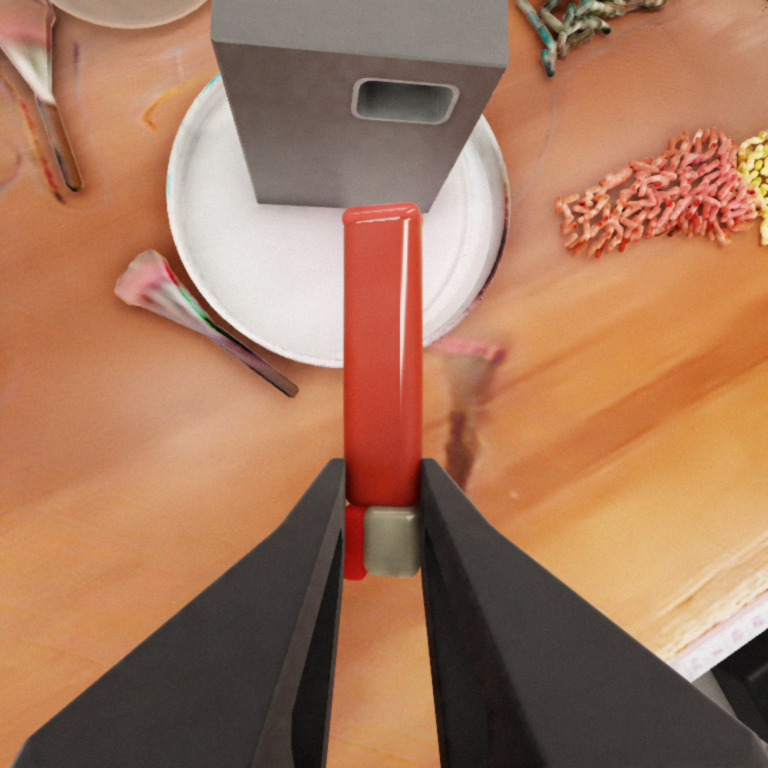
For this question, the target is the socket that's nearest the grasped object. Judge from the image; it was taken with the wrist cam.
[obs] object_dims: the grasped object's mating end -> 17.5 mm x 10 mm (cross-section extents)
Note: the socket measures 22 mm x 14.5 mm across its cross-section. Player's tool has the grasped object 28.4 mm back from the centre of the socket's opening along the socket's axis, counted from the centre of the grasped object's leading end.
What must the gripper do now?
Tilt the grasped object's back end 2.3° nearer to the camera, pivoting on its leading end. Twist it 20.8° clockwise, as seen from its back end. Shift the grasped object 4.7 mm to the right and 5.8 mm further from the camera. Then push it straight in.
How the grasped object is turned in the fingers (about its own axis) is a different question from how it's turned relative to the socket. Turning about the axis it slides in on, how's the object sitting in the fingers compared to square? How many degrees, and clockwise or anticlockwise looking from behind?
14.7 degrees anticlockwise
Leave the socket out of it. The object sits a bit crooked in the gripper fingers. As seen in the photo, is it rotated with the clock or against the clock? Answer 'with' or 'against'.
against
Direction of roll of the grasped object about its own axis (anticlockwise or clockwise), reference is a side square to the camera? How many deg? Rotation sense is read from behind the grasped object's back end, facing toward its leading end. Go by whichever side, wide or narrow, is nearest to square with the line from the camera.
13.7° anticlockwise
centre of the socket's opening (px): [403, 102]
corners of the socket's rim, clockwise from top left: [360, 79], [456, 87], [441, 123], [355, 116]
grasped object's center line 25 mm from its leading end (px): [383, 320]
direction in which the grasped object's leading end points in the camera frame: [0.00, -1.00, 0.02]
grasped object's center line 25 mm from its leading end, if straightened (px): [382, 319]
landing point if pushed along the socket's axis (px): [383, 87]
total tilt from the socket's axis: 2.3°
